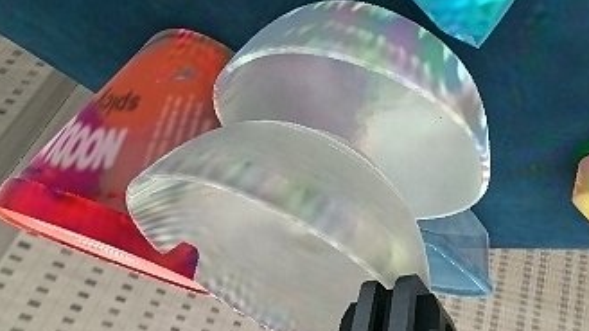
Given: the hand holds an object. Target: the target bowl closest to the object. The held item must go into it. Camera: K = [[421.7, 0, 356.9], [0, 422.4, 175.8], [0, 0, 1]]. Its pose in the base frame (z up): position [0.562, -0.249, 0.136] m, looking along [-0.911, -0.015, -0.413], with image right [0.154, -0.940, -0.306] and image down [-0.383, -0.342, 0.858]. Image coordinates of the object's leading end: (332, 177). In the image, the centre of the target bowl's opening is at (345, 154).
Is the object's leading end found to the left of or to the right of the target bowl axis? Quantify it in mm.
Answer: 1.8 mm left
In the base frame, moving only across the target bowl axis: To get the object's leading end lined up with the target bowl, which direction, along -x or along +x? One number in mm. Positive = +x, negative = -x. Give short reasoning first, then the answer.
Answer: Move right ≈ 1.8 mm, along [-0.04, -1.00, 0.00]
Move to the far side ≈ -10.7 mm, along [-1.00, 0.04, 0.00]
x: 1.8 × -0.04 + -10.7 × -1.0 = 10.6 mm
So: 10.6
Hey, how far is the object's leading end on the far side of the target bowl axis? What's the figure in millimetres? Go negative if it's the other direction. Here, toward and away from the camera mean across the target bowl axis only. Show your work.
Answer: Leading end at (332, 177), target bowl at (345, 154)
Gap along the axis ≈ 7.3 mm
Pushed straight in, it lands at (337, 163)
Its miss has a component of 10.6 px to the far side
Scale that way ≈ 0.98 px/mm
Offset = 10.6 / 0.98 = 10.8 mm
So: 10.8
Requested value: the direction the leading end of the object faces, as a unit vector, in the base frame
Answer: [-0.19, -0.14, -0.97]
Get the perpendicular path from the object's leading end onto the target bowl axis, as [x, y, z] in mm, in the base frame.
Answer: [10.7, -2.2, 0.0]
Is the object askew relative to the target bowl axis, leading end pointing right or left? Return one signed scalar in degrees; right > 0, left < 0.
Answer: 9
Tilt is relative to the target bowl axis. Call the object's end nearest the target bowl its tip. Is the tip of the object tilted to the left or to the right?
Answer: The tip is tilted to the right.
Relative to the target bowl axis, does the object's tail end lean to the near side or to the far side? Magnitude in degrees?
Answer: 11° to the near side
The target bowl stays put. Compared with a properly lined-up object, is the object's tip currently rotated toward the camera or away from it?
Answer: The tip is rotated 11° away from the camera.
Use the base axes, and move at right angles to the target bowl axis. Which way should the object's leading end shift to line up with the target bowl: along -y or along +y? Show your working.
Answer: Move right ≈ 1.8 mm, along [-0.04, -1.00, 0.00]
Move to the far side ≈ -10.7 mm, along [-1.00, 0.04, 0.00]
y: 1.8 × -1.0 + -10.7 × 0.04 = -2.2 mm
So: -y
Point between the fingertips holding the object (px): (399, 315)
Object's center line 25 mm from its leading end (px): (306, 220)
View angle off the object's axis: 56°
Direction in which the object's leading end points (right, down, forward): [0.40, -0.71, 0.58]
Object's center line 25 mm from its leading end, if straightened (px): (312, 227)
